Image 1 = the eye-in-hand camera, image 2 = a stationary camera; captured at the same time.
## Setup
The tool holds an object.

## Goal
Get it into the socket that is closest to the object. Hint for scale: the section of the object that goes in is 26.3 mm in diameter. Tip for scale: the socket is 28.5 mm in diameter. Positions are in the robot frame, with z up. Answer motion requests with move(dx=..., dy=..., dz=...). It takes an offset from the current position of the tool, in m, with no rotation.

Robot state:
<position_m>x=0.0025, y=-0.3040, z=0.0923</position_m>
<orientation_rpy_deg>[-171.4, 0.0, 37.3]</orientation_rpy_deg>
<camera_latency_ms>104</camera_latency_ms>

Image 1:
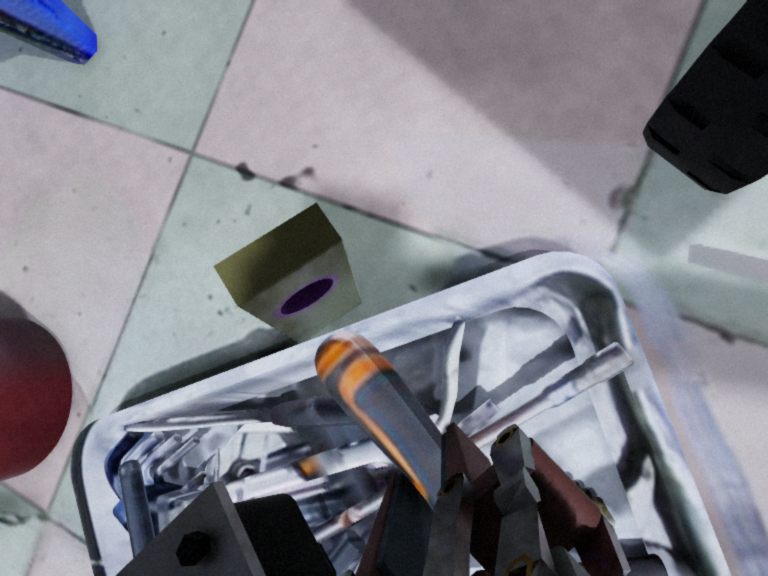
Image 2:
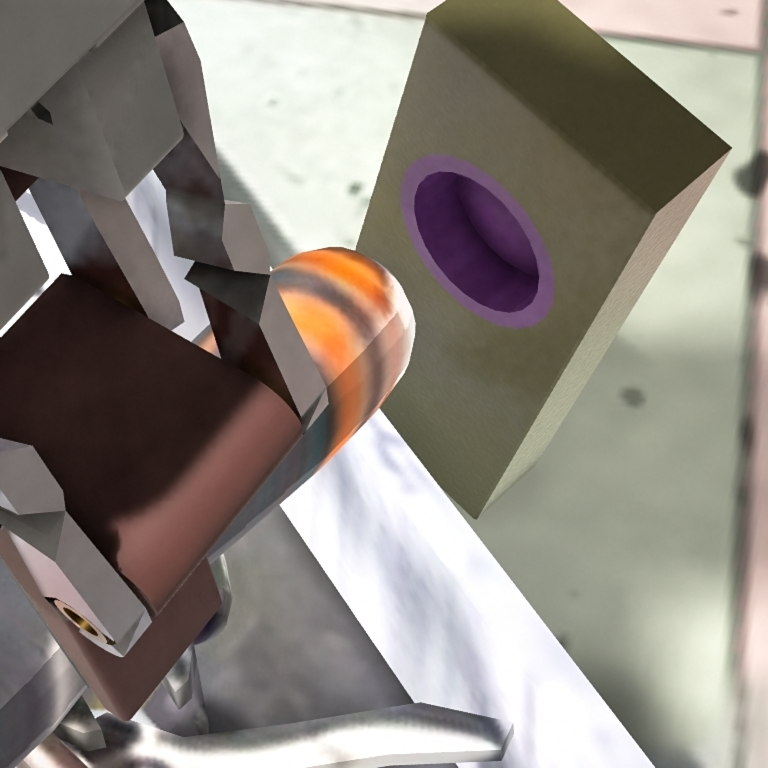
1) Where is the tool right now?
x=0.0025, y=-0.3040, z=0.0923
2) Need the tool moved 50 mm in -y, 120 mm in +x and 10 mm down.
move(dx=0.1200, dy=-0.0500, dz=-0.0100)
